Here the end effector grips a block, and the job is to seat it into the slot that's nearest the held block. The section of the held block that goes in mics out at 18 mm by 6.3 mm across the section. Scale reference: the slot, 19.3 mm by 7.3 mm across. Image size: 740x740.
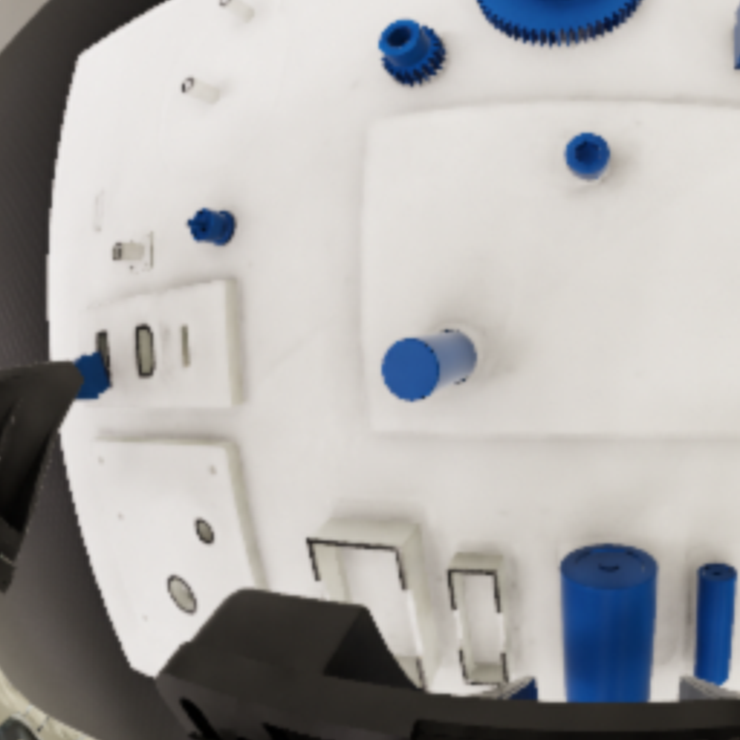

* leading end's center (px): (103, 369)
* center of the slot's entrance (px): (102, 356)
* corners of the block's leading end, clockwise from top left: (95, 352), (101, 349), (112, 387), (106, 389)
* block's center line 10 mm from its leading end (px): (88, 377)
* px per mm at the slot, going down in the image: 2.1
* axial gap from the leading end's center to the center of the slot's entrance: 7 mm
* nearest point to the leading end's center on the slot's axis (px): (91, 358)
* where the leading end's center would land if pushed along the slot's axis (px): (115, 367)
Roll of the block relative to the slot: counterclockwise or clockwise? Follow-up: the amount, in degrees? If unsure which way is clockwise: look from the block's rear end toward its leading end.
Unclear from this view: somewhere between 20 degrees clockwise and 14 degrees counterclockwise. A closer look or another angle would help.
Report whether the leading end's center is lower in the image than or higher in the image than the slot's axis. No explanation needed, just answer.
lower
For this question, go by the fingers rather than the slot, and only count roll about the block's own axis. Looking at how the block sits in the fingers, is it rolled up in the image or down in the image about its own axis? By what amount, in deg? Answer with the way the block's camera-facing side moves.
Can't tell exactly from this view: probably between 26 degrees up and 8 degrees down. A closer look or another angle would help.
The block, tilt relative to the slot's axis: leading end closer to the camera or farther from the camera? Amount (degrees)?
closer, 1 degree
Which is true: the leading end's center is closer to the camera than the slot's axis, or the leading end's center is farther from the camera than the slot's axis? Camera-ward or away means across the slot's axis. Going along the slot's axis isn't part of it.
closer
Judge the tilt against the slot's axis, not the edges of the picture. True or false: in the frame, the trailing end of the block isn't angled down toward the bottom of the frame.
False
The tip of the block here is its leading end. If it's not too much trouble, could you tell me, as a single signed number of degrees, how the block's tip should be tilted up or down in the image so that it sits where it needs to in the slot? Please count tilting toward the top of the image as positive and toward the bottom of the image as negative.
-10°
